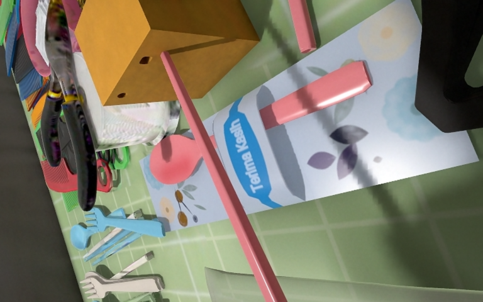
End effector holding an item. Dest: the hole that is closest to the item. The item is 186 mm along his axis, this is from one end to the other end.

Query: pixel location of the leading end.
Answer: [164, 54]

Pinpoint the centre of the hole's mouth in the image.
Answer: [145, 60]

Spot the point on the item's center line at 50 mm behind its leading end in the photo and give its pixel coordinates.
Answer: [212, 159]

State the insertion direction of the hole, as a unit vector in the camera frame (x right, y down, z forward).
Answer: [-0.41, -0.90, 0.16]

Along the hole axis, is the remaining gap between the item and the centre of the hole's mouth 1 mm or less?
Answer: yes

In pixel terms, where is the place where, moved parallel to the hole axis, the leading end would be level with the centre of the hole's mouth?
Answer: [164, 53]

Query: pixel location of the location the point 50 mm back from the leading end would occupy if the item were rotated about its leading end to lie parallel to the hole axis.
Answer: [211, 162]

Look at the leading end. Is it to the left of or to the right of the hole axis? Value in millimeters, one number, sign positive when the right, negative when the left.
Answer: 8.0

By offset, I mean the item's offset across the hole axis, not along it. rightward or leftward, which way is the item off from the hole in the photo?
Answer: rightward

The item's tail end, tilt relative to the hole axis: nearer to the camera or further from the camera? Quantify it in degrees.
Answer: nearer, 6°

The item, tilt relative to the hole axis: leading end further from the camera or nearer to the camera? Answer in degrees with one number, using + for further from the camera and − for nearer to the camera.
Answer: 6

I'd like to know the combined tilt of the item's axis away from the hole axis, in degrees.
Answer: 6°
